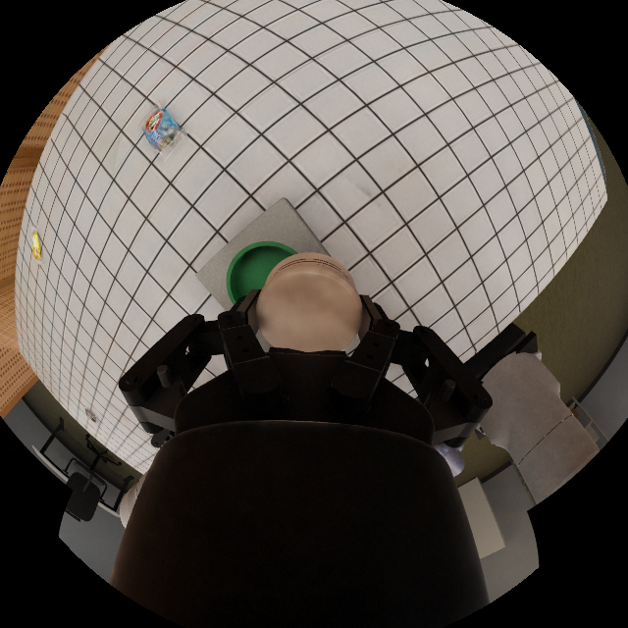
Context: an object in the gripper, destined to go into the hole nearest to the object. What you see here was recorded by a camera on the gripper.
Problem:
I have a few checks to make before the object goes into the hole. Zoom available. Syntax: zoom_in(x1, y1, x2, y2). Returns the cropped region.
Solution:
zoom_in(180, 180, 430, 430)
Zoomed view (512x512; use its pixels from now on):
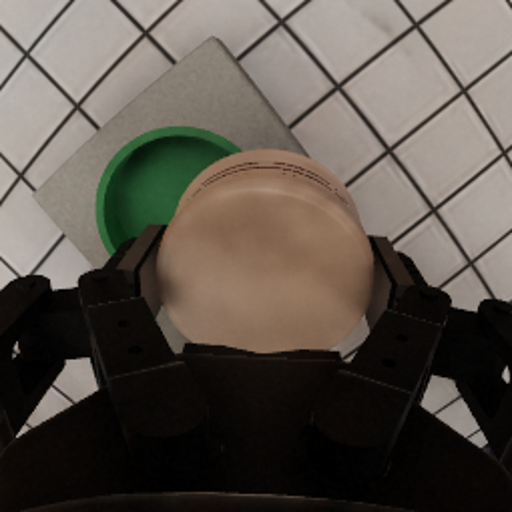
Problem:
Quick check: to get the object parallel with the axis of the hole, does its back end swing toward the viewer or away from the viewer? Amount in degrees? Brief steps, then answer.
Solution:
If it were straight, the object would be seen about 21° from end-on
It's seen about 27° from end-on
Its back end leans 27 - 21 = 6° away from the viewer, so its leading end points toward the viewer
Answer: 6 degrees toward
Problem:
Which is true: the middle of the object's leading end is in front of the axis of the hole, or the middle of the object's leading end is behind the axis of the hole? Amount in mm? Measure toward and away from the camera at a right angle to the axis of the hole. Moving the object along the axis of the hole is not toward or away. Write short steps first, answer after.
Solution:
Leading end at x=266, y=239, hole at x=180, y=216
Gap along the axis ≈ 30.2 mm
Pushed straight in, it lands at x=267, y=212
Its miss has a component of 27.2 px toward the viewer
Scale that way ≈ 2.35 px/mm
Offset = 27.2 / 2.35 = 11.6 mm
Answer: 11.6 mm in front
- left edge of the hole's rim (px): x=104, y=195
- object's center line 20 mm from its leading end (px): x=265, y=269
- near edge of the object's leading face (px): x=297, y=152
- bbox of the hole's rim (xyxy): [103, 135, 262, 289]
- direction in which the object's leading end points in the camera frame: [0.01, -0.52, 0.85]
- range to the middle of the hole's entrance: 19.6 cm
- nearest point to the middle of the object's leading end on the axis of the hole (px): x=166, y=243
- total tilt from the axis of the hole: 6 degrees
